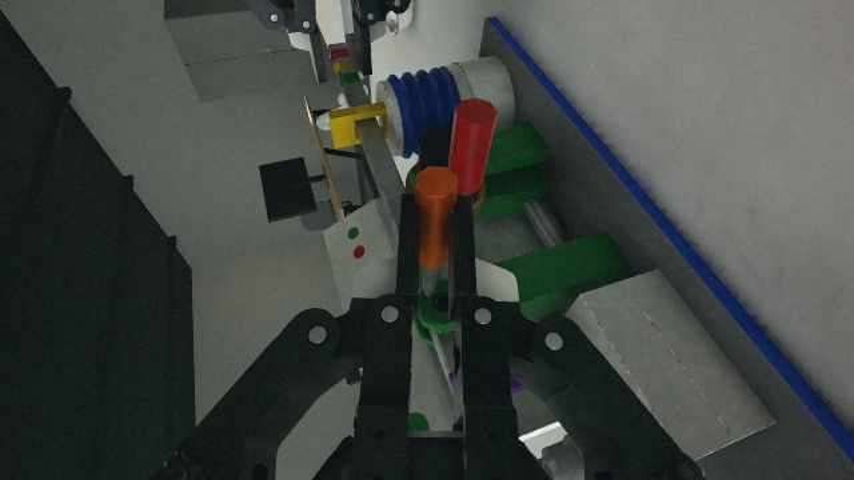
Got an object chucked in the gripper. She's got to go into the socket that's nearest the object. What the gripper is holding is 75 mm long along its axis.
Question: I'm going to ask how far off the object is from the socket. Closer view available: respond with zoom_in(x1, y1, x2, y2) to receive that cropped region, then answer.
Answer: zoom_in(360, 210, 500, 350)
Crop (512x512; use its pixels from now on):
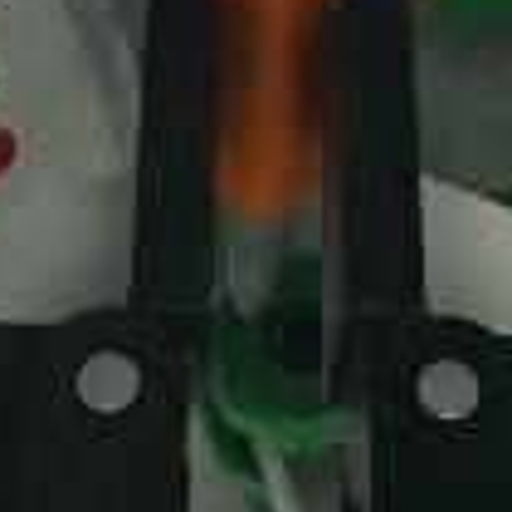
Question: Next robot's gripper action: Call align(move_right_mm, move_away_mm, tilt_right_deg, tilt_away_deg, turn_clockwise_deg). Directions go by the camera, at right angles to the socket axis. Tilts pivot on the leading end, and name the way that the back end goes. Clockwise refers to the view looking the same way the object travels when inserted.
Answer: align(7.4, -2.0, 1, 0, 0)
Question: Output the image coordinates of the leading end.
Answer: (248, 306)
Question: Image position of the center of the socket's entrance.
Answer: (303, 337)
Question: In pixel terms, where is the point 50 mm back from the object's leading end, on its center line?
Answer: (266, 66)
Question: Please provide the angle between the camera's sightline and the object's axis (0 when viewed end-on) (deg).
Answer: 28°
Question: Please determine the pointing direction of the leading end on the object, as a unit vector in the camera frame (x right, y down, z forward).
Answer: [-0.03, 0.57, 0.82]
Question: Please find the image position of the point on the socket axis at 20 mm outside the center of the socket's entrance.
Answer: (318, 258)
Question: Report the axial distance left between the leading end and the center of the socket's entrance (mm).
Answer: 2.1 mm
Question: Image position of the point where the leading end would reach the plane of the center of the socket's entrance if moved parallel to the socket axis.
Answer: (247, 313)
